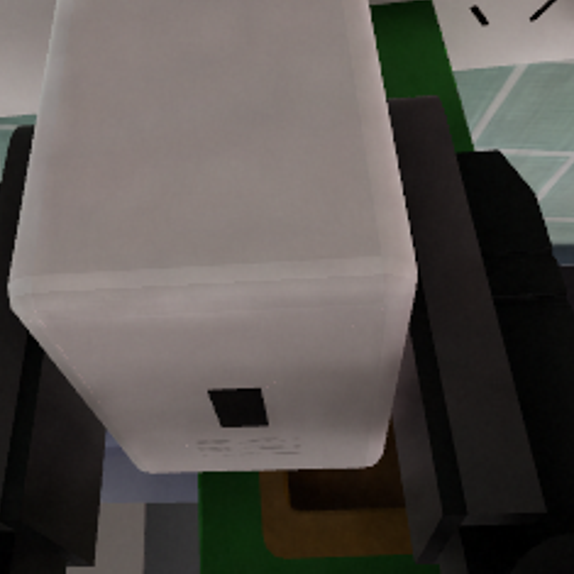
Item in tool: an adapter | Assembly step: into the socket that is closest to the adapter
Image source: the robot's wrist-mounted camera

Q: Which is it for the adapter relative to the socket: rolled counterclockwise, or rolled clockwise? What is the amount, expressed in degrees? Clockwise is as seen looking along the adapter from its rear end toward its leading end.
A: clockwise, 1 degree

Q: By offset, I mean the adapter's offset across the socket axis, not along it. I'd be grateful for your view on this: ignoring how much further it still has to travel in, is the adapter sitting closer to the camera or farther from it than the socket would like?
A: closer

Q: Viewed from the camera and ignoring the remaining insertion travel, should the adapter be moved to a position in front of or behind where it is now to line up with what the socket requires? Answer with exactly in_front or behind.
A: behind

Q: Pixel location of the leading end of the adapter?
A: (250, 279)

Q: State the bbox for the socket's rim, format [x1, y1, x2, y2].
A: [261, 197, 497, 513]

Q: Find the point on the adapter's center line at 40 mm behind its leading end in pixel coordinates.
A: (214, 87)

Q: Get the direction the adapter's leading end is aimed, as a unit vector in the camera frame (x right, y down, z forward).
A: [0.13, 0.61, 0.78]

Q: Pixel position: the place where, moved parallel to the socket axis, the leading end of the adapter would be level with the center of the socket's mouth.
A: (266, 352)

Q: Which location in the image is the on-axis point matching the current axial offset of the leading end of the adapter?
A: (369, 262)
